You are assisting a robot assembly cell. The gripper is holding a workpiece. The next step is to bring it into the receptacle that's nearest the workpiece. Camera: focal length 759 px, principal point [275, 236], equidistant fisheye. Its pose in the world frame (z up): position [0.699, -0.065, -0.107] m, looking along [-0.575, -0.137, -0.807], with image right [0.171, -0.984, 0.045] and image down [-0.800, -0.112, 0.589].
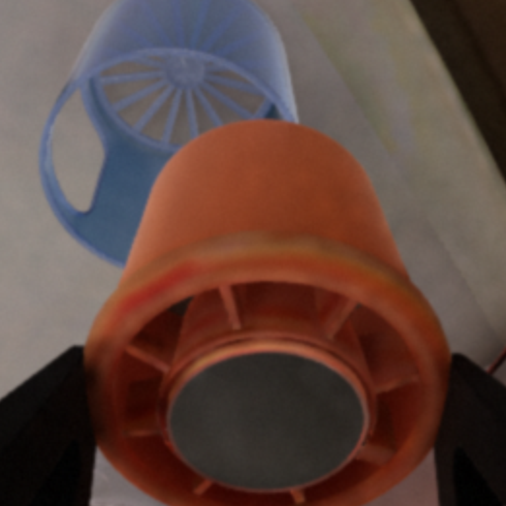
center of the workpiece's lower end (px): [262, 227]
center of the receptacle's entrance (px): [170, 173]
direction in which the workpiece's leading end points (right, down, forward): [-0.02, -0.51, 0.86]
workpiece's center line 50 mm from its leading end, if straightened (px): [273, 408]
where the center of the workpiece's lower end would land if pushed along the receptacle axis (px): [262, 215]
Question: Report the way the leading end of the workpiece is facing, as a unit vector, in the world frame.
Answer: [-0.09, -0.04, -0.99]
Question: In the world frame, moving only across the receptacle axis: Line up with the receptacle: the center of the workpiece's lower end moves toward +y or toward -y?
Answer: +y
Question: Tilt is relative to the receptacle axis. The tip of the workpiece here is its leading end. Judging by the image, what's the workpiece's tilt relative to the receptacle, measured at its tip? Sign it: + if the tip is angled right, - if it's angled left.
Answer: 2°
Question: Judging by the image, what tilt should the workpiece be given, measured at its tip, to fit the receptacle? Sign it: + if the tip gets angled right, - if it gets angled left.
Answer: -2°
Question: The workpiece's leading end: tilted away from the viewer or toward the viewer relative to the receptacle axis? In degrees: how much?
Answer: away, 6°
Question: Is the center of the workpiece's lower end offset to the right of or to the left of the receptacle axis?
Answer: right
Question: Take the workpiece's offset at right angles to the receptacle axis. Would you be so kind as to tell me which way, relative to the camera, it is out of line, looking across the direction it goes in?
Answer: Away from the camera
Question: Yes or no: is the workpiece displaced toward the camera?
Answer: No
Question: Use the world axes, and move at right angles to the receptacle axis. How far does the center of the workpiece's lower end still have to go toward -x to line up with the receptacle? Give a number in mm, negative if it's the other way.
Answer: -8
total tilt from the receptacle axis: 6°
